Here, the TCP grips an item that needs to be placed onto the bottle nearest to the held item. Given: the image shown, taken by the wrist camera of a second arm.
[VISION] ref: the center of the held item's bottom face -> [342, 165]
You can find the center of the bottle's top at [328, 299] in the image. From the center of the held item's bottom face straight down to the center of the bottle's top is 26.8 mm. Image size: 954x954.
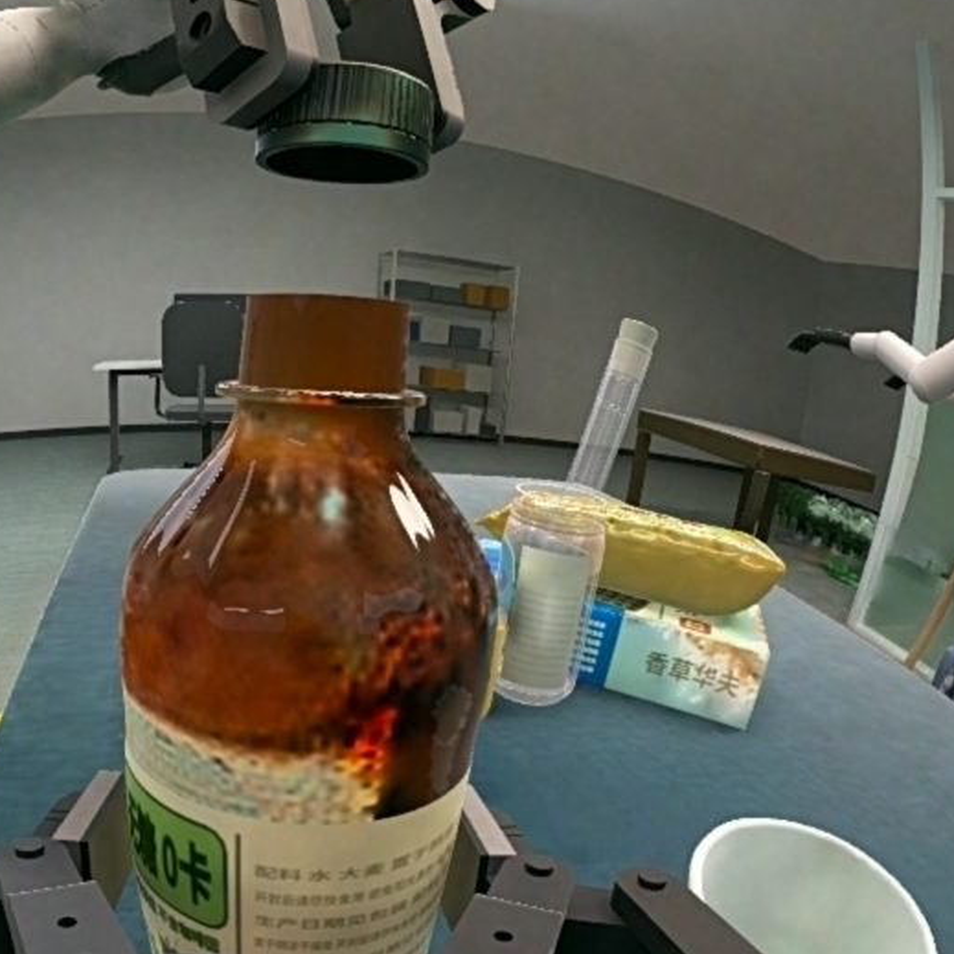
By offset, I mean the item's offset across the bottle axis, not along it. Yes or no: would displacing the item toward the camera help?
Yes
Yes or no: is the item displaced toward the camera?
No
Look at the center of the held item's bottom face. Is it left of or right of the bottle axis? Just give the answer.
Right
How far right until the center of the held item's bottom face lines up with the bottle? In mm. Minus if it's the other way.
-1.0
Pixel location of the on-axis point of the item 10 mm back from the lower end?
[344, 116]
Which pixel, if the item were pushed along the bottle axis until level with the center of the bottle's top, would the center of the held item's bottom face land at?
[334, 304]
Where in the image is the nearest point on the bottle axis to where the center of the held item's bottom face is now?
[337, 137]
